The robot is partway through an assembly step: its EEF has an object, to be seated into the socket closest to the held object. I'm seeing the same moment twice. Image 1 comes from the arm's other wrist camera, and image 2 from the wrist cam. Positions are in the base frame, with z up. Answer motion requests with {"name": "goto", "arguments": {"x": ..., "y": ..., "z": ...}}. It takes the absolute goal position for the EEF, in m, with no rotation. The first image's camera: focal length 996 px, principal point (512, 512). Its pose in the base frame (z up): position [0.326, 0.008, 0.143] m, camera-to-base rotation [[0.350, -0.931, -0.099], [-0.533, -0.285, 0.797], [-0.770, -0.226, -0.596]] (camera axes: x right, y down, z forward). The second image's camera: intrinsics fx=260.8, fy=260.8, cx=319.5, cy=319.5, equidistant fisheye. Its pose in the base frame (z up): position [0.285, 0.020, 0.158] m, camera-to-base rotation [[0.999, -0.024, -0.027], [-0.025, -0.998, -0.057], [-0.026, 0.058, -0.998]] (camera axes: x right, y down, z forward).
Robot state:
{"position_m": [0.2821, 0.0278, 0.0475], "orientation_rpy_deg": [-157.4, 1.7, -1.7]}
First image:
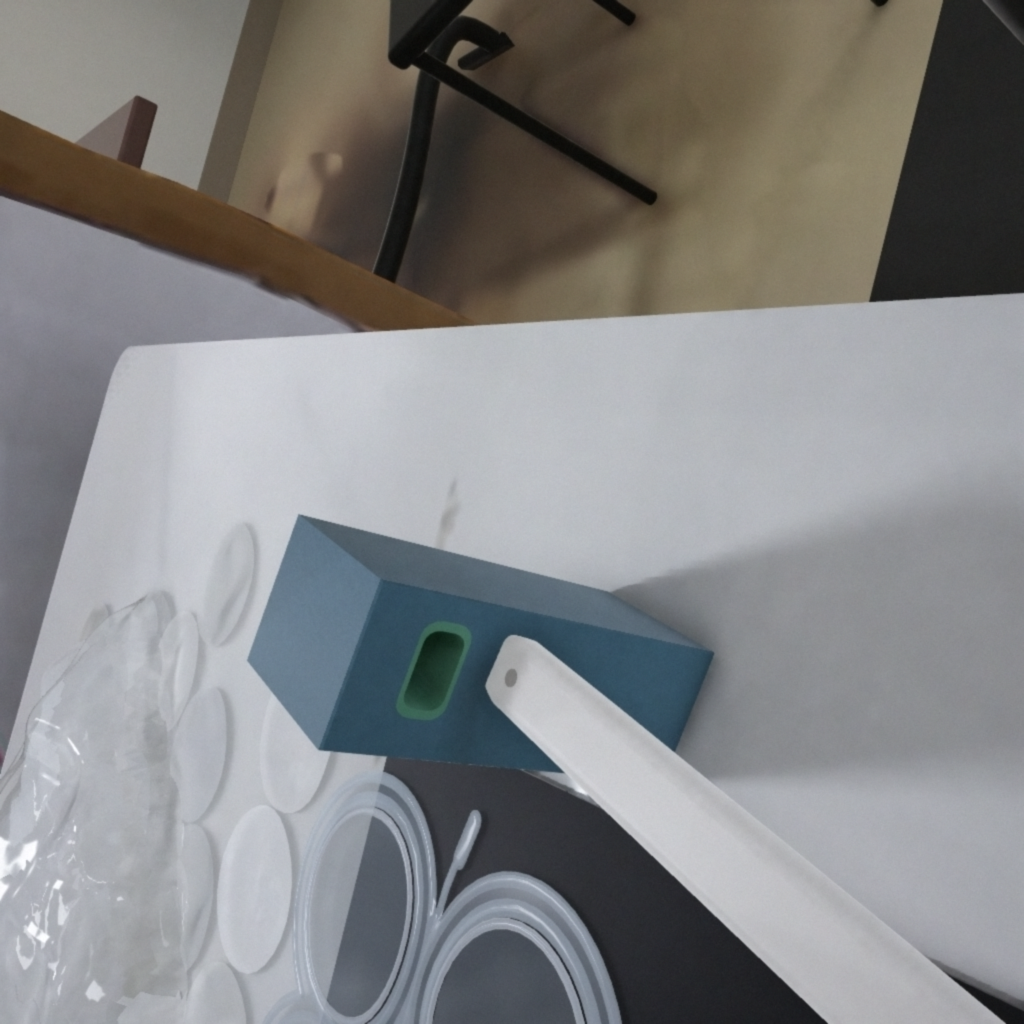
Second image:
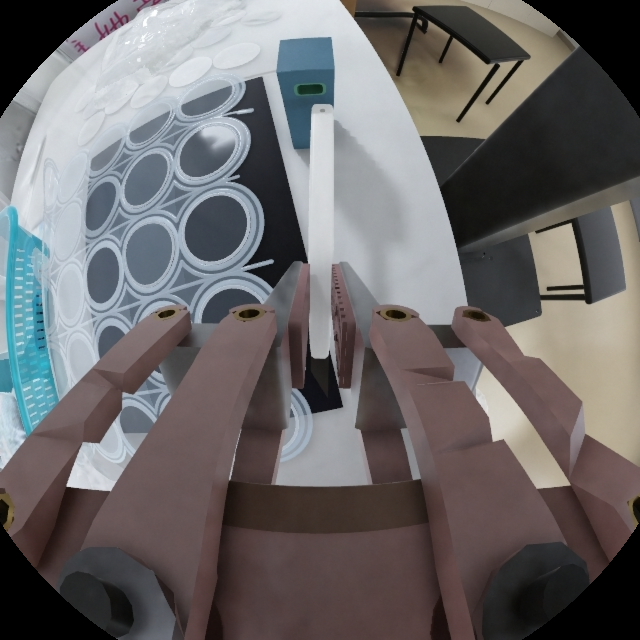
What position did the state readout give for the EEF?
[0.2821, 0.0278, 0.0475]

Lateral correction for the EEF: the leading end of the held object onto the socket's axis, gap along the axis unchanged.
{"name": "goto", "arguments": {"x": 0.2755, "y": 0.0278, "z": 0.0535}}

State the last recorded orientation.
[-157.4, 1.7, -1.7]
